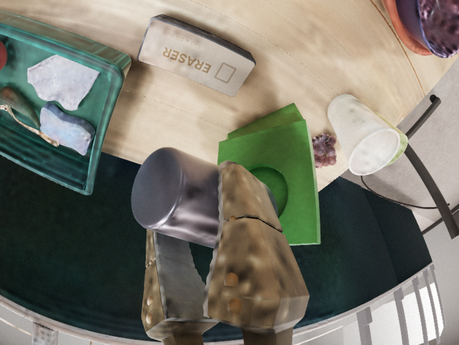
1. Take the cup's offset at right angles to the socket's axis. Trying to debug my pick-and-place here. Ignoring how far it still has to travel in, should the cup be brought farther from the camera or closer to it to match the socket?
Farther
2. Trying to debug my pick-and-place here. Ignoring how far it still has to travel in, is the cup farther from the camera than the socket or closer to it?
Closer
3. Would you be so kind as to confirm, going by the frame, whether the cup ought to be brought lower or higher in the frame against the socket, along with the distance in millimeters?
Higher, 24.0 mm
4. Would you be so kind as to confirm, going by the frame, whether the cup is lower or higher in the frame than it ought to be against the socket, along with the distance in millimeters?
Lower, 24.0 mm
